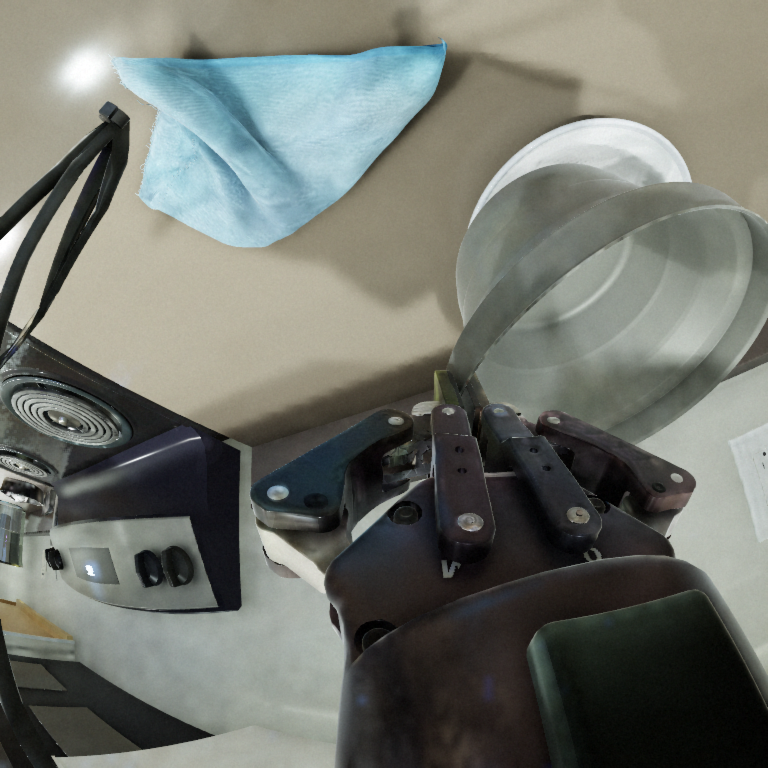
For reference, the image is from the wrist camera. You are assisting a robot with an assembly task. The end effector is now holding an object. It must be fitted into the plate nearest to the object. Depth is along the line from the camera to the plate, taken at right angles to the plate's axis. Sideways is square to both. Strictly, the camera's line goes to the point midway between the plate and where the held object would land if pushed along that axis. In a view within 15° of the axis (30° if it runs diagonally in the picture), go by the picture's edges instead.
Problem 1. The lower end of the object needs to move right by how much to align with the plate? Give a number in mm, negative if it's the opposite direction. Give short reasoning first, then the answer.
Leading end at (550, 254), plate at (591, 241)
Gap along the axis ≈ 13.0 mm
Pushed straight in, it lands at (543, 243)
Its miss has a component of 41.6 px left
Scale that way ≈ 1.28 px/mm
Offset = 41.6 / 1.28 = 32.5 mm
=> 32.5
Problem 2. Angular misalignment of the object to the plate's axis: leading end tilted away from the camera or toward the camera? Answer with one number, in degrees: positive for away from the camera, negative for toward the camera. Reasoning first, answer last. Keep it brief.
If it were straight, the object would be seen about 48° from end-on
It's seen about 46° from end-on
Its rear end leans 48 - 46 = 2° toward the camera, so its leading end points away from the camera
=> 2
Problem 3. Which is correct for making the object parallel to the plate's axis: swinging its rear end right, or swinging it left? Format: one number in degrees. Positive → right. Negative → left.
-7
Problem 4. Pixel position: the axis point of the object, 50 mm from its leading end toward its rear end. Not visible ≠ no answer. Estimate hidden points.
(585, 301)
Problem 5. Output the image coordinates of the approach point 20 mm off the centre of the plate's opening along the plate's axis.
(603, 259)
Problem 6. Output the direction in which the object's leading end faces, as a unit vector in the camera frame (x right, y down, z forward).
[-0.16, -0.78, 0.60]
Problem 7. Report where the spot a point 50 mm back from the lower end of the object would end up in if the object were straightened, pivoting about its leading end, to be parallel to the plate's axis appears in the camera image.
(578, 307)
